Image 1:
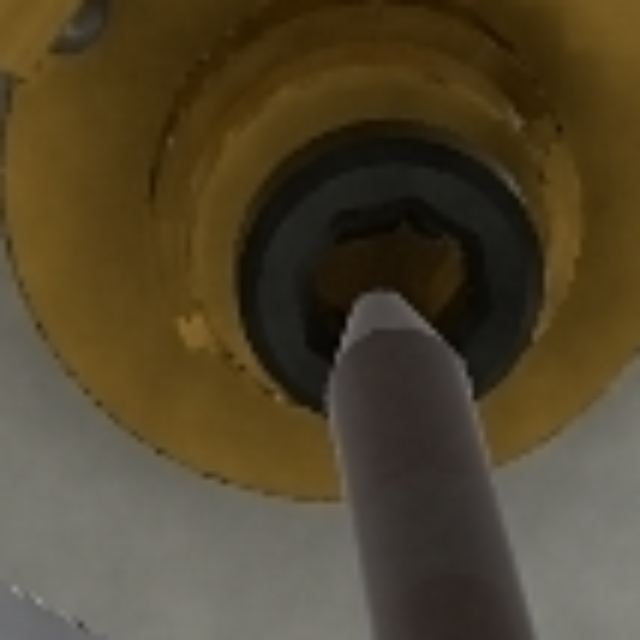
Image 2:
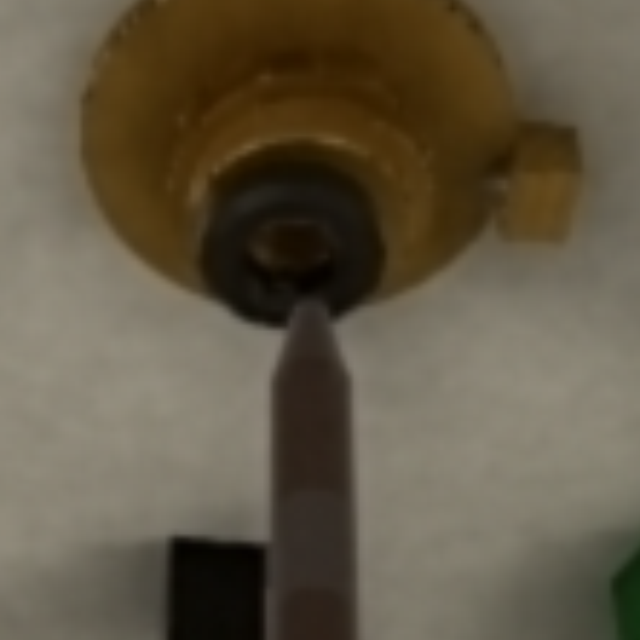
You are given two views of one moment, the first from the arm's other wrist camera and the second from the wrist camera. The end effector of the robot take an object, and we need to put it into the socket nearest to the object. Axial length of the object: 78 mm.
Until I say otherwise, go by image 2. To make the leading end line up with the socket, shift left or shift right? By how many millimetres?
Left, 1.5 mm

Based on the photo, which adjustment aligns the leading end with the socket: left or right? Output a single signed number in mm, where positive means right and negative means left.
-1.5

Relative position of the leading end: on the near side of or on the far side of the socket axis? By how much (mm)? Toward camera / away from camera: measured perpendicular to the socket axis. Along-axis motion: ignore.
Far side, 0.3 mm

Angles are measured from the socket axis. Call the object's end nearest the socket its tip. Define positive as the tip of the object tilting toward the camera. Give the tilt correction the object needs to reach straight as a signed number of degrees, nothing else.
2

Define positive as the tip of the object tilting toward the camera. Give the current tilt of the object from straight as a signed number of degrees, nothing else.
-2
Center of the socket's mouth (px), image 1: (392, 292)
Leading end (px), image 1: (380, 317)
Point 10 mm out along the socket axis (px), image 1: (409, 353)
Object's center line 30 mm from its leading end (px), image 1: (432, 545)
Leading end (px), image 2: (310, 313)
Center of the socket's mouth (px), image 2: (293, 267)
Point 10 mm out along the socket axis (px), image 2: (294, 336)
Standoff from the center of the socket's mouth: 6.5 mm
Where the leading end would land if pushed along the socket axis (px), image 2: (309, 269)
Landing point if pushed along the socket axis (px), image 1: (370, 278)

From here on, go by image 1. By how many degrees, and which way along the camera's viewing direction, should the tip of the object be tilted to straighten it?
2° away from the camera
